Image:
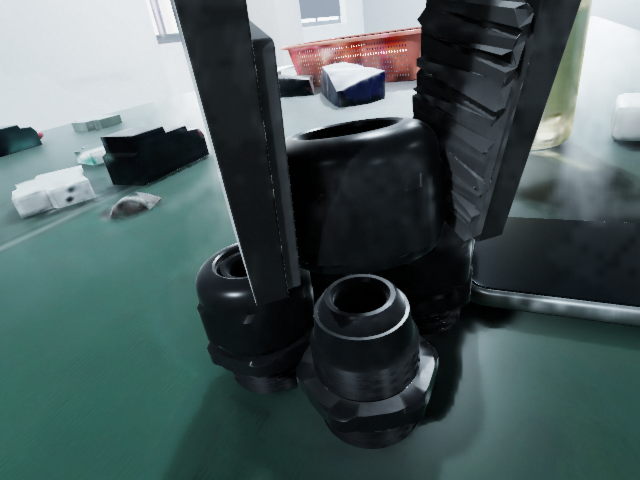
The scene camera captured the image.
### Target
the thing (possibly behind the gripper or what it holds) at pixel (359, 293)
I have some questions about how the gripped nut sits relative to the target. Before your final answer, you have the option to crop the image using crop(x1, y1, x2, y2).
crop(230, 80, 570, 420)
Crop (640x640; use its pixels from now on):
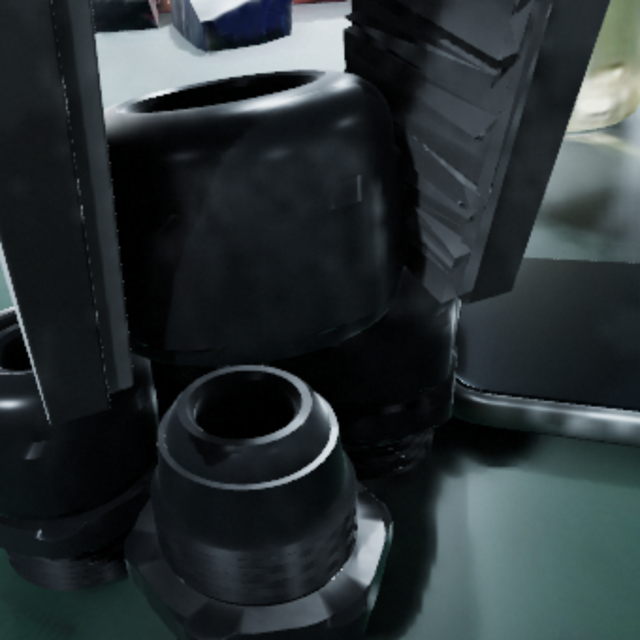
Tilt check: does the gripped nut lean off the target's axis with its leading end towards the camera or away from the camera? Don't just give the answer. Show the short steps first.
If it were straight, the gripped nut would be seen about 62° from end-on
It's seen about 68° from end-on
Its top leans 68 - 62 = 6° away from the camera, so its leading end points towards the camera
Answer: Towards
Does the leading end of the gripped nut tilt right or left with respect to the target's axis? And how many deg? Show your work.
Leading end at (247, 298)
20 mm back along its center line: (225, 145)
If it were straight, that would be at (233, 148)
The difference has a component of 7.1 px left
At about 8.46 px/mm, that's 7.1 / 8.46 = 0.8 mm
Its top leans asin(0.8 / 20) = 2° that way, so its leading end points right
Answer: Right, 2°
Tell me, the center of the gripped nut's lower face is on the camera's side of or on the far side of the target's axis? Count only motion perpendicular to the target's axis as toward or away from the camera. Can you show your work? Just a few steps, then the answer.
Leading end at (247, 298), target at (243, 402)
Gap along the axis ≈ 20.1 mm
Pushed straight on, it lands at (258, 421)
Its miss has a component of 20.8 px towards the camera
Scale that way ≈ 4.16 px/mm
Offset = 20.8 / 4.16 = 5.0 mm
Answer: Camera's side
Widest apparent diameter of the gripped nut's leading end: 299 px
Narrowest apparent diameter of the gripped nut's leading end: 115 px
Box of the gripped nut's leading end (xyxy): [103, 247, 400, 368]
